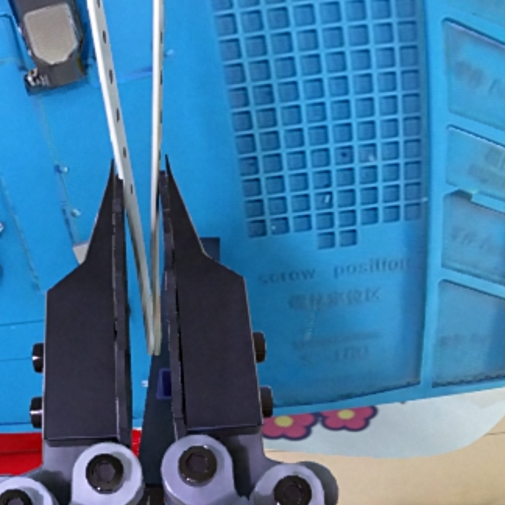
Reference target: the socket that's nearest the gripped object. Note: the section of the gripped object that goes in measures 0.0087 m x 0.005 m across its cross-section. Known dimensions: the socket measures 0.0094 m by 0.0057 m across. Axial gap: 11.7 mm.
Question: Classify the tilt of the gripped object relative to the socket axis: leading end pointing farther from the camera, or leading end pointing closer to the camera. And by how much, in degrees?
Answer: closer, 1.0°

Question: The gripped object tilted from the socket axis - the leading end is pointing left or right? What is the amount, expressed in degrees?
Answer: 0.0°

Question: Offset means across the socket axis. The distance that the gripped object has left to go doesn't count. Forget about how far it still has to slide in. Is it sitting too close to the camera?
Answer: No

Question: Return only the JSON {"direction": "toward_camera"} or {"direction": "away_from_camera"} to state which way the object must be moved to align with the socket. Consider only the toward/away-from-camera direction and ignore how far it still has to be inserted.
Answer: {"direction": "toward_camera"}

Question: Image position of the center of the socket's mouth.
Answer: [171, 383]

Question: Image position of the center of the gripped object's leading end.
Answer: [154, 345]

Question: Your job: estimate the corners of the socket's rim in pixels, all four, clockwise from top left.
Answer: [161, 371], [183, 371], [181, 396], [158, 396]

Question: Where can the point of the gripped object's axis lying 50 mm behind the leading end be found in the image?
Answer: [139, 152]

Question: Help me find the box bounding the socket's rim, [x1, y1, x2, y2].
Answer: [158, 371, 183, 396]

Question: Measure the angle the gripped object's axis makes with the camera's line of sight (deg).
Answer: 51.2°

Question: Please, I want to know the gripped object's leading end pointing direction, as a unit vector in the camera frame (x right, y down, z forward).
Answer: [0.07, 0.83, 0.56]

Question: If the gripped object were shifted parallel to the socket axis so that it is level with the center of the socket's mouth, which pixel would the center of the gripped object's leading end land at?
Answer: [157, 380]
